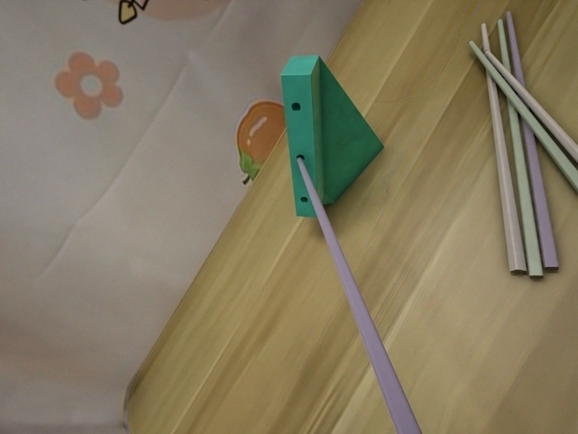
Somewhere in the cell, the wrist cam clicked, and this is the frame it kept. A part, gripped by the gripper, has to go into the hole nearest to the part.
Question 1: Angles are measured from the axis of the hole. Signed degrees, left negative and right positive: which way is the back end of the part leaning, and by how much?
+17.1°
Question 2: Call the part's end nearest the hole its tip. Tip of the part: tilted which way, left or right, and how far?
17.1° to the left
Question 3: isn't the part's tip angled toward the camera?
no
